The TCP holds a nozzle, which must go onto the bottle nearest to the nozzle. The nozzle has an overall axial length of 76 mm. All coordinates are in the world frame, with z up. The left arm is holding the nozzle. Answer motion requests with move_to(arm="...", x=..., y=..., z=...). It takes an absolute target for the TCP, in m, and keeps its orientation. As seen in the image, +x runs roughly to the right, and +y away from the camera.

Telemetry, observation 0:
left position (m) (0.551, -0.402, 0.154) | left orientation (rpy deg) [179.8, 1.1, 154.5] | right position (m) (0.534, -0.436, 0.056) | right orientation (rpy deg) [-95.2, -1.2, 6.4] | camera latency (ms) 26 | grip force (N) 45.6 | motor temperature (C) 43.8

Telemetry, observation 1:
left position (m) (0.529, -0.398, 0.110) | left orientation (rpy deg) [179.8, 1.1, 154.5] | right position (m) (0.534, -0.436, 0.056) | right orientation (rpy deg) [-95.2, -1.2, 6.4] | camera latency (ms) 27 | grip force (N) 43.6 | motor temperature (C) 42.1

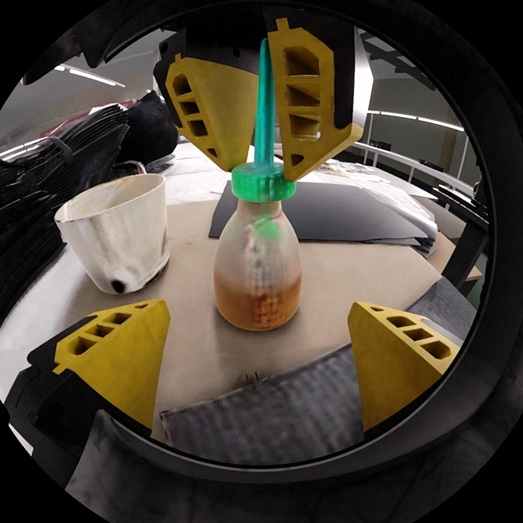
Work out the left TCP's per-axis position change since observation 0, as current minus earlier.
(-0.022, 0.004, -0.044)

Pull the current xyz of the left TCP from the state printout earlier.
(0.529, -0.398, 0.110)
